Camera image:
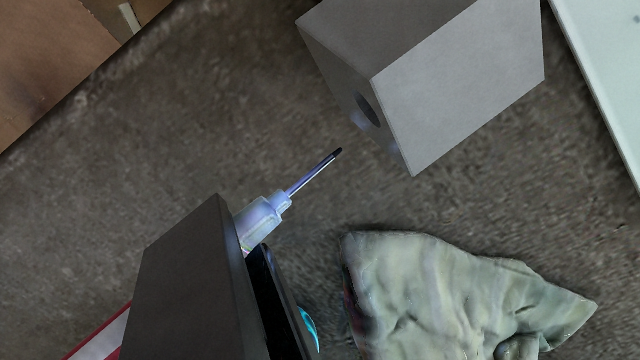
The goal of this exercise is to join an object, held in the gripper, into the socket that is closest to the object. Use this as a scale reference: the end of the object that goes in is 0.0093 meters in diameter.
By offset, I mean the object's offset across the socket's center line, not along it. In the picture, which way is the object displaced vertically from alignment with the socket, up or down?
Down

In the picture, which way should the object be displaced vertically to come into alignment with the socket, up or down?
Up

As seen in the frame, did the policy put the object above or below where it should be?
Below

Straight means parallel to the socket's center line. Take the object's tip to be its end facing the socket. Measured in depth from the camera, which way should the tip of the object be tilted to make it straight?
Toward the camera

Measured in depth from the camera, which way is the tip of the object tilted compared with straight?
Away from the camera

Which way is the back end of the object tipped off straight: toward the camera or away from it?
The back end is tipped toward the camera.

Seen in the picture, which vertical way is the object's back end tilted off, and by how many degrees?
Down, 4°

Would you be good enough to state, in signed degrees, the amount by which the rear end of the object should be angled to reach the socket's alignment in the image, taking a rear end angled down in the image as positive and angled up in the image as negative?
-4°

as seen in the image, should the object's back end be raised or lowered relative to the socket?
it should be raised.
